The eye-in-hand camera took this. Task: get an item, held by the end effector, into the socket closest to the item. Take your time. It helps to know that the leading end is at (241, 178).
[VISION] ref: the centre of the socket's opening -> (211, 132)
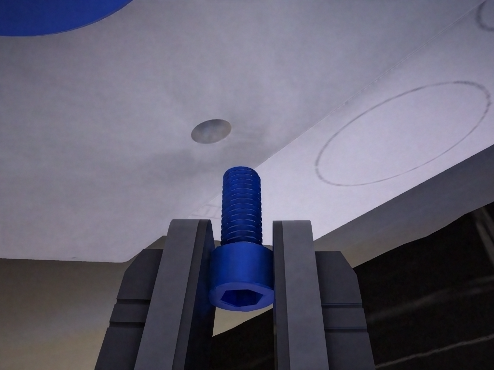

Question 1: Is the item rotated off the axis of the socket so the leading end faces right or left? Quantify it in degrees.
Right, 12 degrees
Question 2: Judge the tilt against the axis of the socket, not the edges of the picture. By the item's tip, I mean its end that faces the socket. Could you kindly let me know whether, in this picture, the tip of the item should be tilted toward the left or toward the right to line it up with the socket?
The tip should be tilted toward the left.
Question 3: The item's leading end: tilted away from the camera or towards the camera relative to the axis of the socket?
Away
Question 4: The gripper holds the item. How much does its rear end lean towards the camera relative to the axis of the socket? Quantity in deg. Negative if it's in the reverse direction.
+14
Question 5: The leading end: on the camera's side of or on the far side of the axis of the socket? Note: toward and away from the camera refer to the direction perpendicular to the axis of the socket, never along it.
Far side
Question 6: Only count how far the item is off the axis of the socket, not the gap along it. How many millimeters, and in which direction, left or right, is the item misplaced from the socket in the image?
3.7 mm, right
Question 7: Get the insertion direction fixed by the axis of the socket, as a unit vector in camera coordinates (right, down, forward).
[-0.25, -0.86, 0.44]
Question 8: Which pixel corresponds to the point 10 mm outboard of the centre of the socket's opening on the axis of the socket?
(221, 170)
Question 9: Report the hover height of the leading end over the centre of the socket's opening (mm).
10.5 mm
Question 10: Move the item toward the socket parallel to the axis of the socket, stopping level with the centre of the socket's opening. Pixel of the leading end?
(230, 139)
